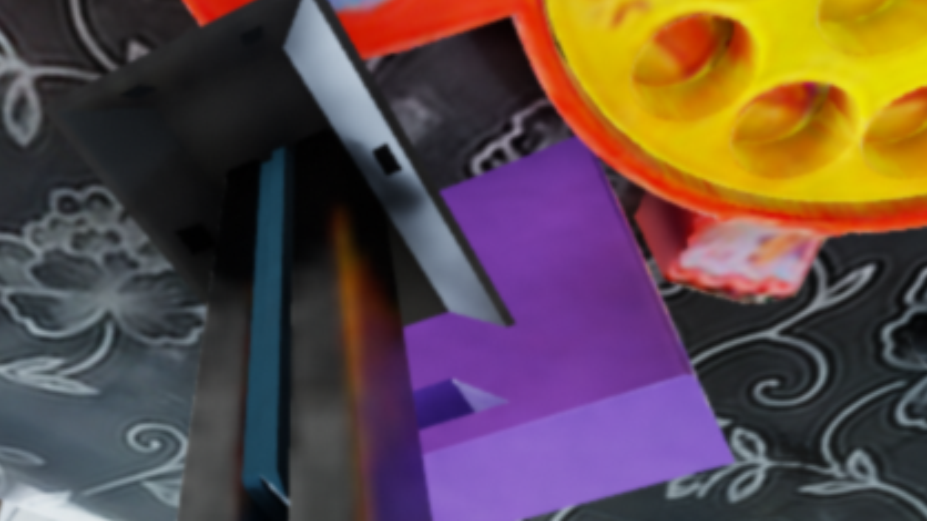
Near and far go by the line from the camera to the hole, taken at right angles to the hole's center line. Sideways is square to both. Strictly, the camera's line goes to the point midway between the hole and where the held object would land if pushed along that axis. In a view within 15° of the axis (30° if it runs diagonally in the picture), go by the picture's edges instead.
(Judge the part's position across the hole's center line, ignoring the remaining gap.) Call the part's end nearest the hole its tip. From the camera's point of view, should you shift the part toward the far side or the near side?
The far side
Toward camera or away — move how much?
10.7 mm away from the camera.
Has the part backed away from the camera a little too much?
No
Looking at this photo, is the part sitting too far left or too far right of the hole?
It's sitting too far right.
